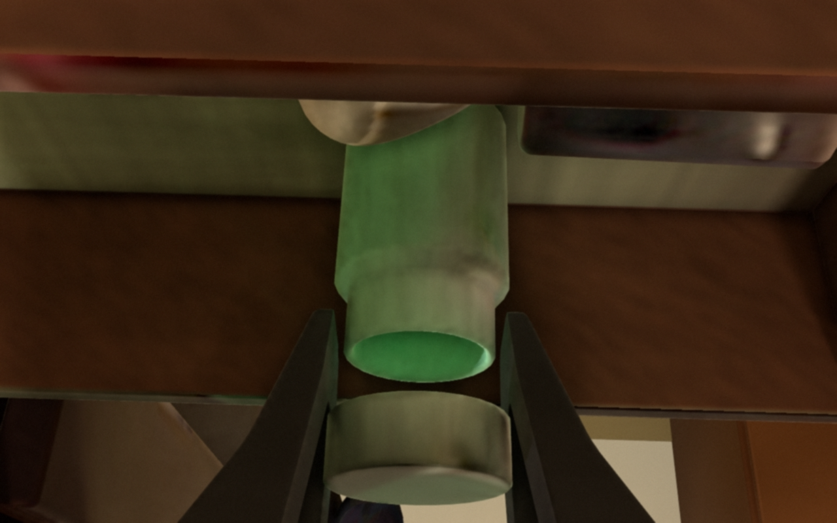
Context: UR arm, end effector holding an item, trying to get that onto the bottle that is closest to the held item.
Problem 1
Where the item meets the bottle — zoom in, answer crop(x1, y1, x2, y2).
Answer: crop(270, 223, 570, 523)
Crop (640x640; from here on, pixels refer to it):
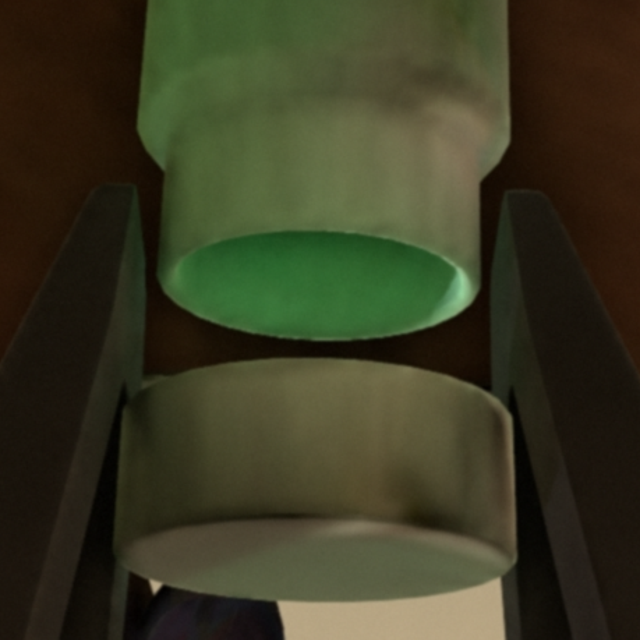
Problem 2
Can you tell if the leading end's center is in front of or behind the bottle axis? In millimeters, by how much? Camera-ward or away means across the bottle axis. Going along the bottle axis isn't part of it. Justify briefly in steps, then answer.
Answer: Leading end at (317, 417), bottle at (318, 288)
Gap along the axis ≈ 9.3 mm
Pushed straight on, it lands at (320, 301)
Its miss has a component of 13.4 px away from the viewer
Scale that way ≈ 4.6 px/mm
Offset = 13.4 / 4.6 = 2.9 mm
Final answer: Behind, 2.9 mm
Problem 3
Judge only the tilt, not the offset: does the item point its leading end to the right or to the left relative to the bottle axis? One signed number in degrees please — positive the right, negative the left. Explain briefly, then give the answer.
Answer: Leading end at (317, 417)
10 mm back along its center line: (314, 551)
If it were straight, that would be at (313, 550)
The difference has a component of 1.7 px to the right
At about 13.66 px/mm, that's 1.7 / 13.66 = 0.1 mm
Its tail end leans asin(0.1 / 10) = 1° that way, so its leading end points to the left
Final answer: -1
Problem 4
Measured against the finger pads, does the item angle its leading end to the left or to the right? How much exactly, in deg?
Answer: 0°
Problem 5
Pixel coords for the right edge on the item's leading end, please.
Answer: (511, 421)
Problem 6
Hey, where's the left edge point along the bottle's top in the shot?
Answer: (155, 283)
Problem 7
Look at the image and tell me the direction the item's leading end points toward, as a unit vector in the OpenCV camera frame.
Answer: [0.02, -0.89, 0.46]
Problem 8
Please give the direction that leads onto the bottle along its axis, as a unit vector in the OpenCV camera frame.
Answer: [0.03, -0.89, 0.46]
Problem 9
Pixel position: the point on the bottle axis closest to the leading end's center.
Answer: (314, 406)
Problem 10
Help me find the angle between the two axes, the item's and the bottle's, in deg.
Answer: 1°
